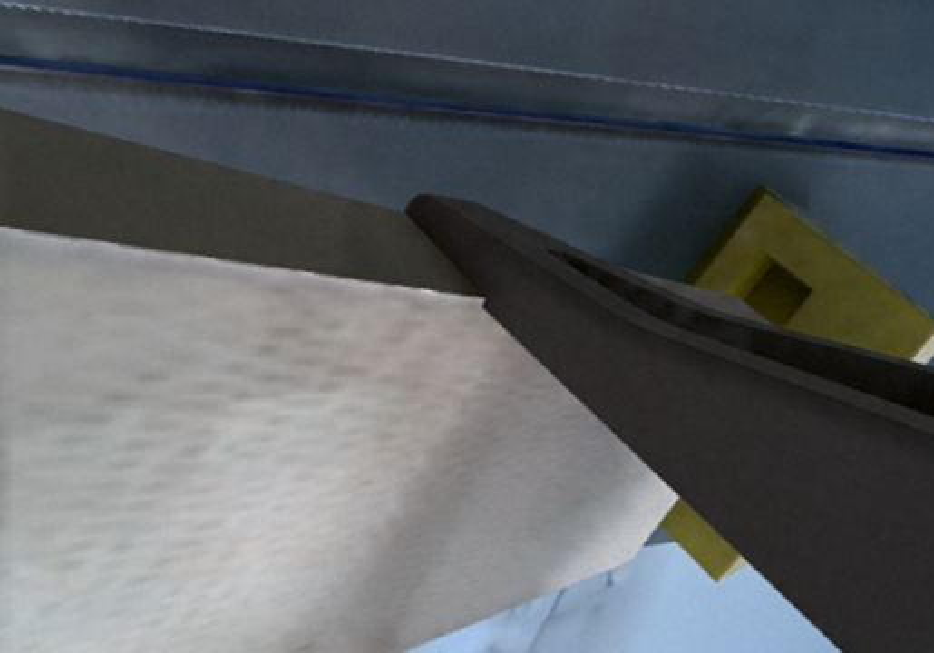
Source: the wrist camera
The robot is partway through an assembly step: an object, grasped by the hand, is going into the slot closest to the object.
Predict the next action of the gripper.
Roll the object 2.2° clockwise, as seen from its back end. Shift the object 17 mm up in the image and 8 mm away from the camera. Then guide it straight in.
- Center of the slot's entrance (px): [711, 361]
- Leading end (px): [683, 431]
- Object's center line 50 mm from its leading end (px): [572, 445]
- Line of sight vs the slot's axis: 19.8°
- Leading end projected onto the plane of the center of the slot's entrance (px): [744, 422]
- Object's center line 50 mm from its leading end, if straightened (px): [575, 446]
